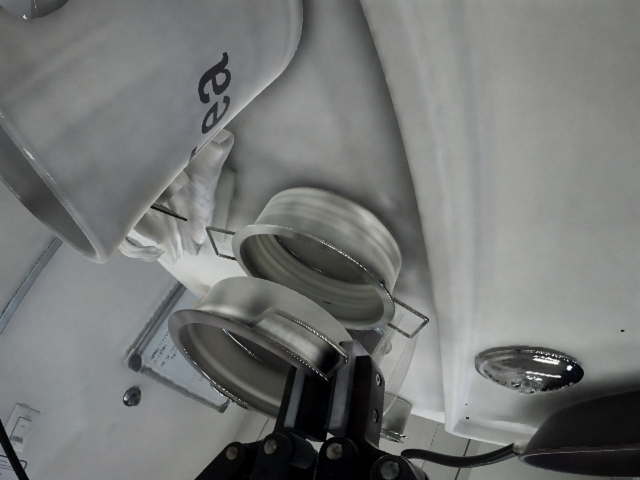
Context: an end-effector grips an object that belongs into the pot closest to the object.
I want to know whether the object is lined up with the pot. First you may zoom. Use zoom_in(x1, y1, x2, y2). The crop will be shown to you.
zoom_in(180, 160, 470, 450)
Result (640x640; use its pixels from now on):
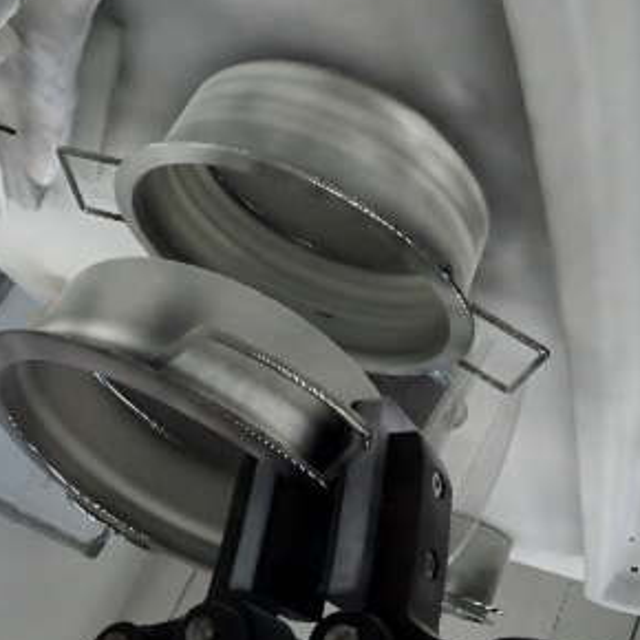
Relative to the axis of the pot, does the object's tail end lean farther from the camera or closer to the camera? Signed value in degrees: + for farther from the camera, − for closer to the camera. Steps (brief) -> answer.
If it were straight, the object would be seen about 77° from end-on
It's seen about 62° from end-on
Its tail end leans 77 - 62 = 15° closer to the camera, so its leading end points farther from the camera
=> -15
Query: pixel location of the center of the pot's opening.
(282, 280)
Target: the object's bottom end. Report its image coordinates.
(223, 386)
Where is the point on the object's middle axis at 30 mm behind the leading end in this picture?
(162, 492)
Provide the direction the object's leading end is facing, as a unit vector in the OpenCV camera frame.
[0.37, -0.60, 0.71]
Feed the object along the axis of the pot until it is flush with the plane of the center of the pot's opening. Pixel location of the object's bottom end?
(280, 277)
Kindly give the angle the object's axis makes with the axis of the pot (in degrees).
15°
